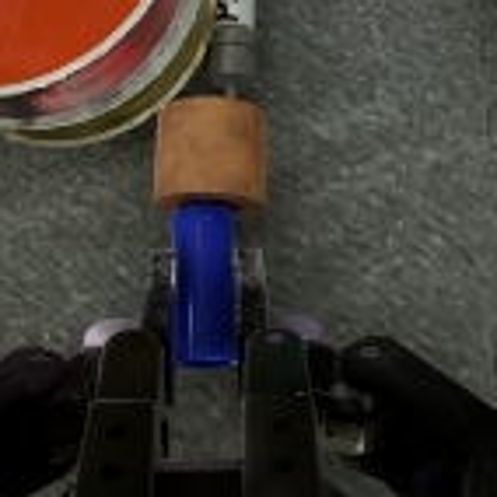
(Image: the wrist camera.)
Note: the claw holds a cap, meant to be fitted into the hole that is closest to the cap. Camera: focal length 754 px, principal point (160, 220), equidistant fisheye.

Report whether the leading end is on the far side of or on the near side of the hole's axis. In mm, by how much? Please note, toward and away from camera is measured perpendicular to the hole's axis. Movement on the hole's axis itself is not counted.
Unclear from this view: probably between 6.0 mm to the near side and 9.0 mm to the far side. A closer look or another angle would help.
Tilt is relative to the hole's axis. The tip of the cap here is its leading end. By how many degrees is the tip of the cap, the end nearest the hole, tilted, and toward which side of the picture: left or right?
4° to the left
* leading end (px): (201, 214)
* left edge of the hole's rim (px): (175, 206)
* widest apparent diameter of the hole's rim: 68 px
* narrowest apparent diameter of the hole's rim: 18 px
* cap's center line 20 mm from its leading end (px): (204, 286)
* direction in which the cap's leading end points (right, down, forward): [-0.02, -0.94, 0.33]
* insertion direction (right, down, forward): [0.04, -0.97, 0.24]
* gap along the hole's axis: 1.5 mm
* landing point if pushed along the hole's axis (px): (202, 209)
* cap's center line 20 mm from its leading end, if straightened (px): (199, 288)
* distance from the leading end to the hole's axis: 2.8 mm
